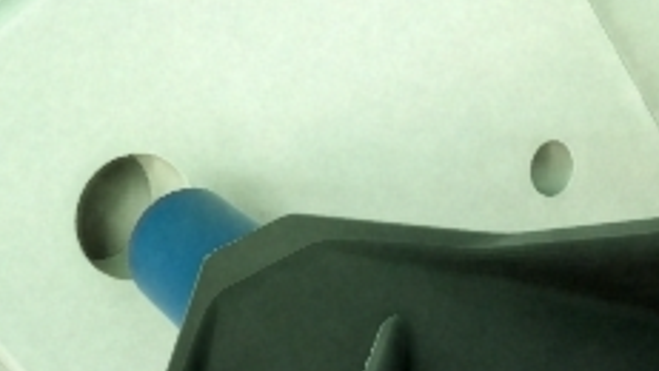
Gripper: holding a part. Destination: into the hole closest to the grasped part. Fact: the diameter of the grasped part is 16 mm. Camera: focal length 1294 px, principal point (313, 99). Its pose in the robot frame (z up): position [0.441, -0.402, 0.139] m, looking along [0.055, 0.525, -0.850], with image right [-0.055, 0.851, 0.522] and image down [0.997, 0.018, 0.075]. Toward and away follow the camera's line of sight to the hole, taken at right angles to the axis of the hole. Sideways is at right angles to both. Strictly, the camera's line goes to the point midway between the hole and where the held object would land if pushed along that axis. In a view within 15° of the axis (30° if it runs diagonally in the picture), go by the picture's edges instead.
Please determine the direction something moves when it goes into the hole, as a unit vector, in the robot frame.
[0.00, 0.00, -1.00]
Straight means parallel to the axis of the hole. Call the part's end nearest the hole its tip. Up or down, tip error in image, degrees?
Up 8°
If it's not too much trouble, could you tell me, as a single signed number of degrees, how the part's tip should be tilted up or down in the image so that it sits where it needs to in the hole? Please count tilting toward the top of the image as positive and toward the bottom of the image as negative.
-8°
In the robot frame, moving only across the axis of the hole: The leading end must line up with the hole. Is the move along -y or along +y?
-y
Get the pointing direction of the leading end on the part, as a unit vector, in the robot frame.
[-0.12, 0.08, -0.99]
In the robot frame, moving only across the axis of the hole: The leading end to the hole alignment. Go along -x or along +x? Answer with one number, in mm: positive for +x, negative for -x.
-2.6
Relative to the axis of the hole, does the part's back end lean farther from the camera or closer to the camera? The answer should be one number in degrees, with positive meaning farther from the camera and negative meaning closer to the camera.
-2
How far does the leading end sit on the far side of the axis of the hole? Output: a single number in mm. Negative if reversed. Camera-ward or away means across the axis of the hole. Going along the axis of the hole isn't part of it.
3.7
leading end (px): (185, 247)
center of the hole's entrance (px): (136, 216)
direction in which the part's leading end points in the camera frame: [-0.45, -0.19, 0.87]
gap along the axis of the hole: 9.1 mm
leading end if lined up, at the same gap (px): (165, 227)
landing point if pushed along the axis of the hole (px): (155, 235)
